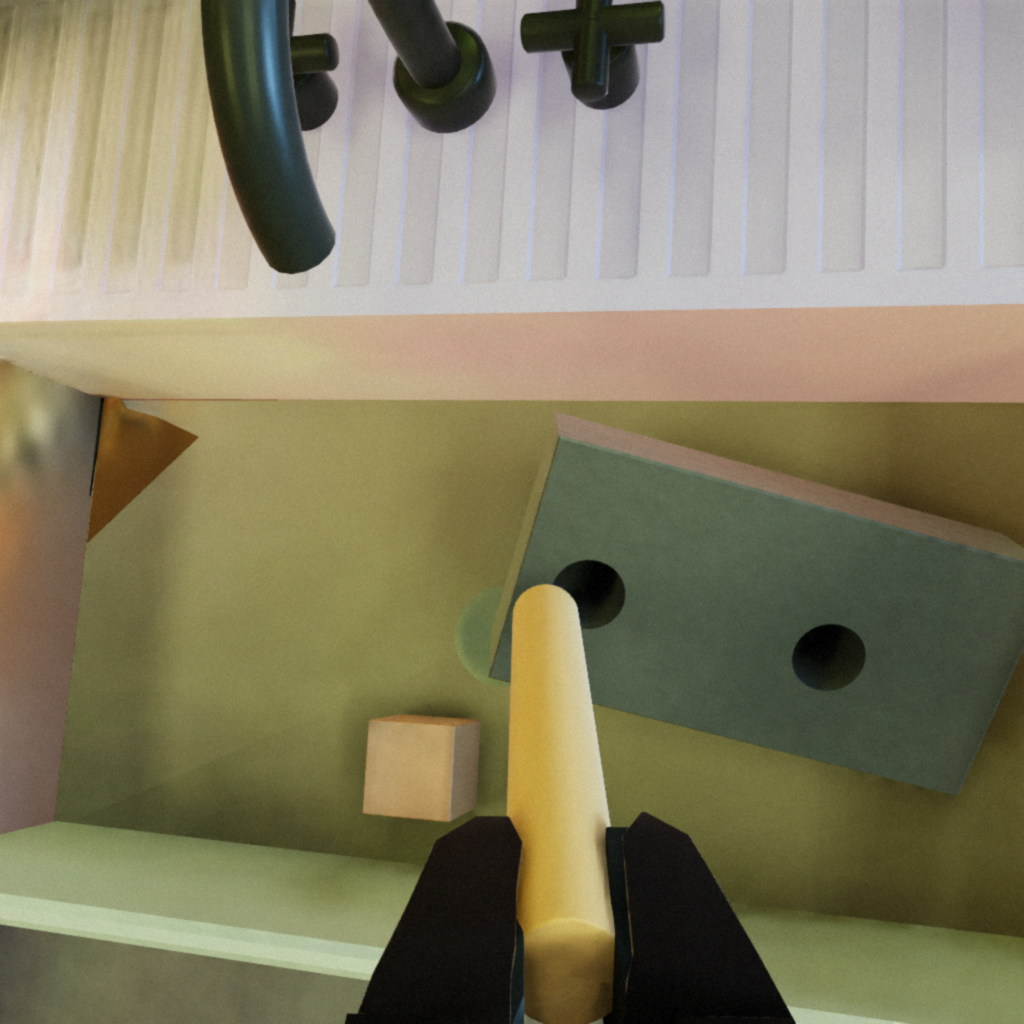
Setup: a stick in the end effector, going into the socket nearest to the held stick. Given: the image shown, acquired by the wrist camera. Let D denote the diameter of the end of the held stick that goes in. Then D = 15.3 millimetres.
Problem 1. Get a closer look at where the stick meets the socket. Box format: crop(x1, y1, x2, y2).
crop(380, 430, 660, 710)
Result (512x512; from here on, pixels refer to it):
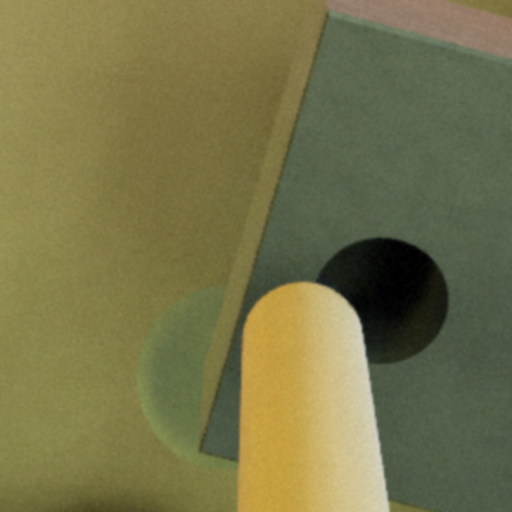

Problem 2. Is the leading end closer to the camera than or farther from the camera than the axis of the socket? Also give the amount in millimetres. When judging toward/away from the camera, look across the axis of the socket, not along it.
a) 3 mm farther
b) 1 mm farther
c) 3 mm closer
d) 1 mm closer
c

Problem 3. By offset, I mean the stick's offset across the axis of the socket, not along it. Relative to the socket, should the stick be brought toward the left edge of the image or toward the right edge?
It should be brought toward the right edge.
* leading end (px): (302, 337)
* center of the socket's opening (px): (380, 301)
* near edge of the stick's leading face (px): (295, 281)
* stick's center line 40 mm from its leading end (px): (314, 475)
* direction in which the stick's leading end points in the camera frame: [0.00, -0.26, 0.97]
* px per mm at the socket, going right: 7.4
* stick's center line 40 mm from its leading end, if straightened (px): (311, 482)
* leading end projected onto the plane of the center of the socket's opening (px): (299, 286)
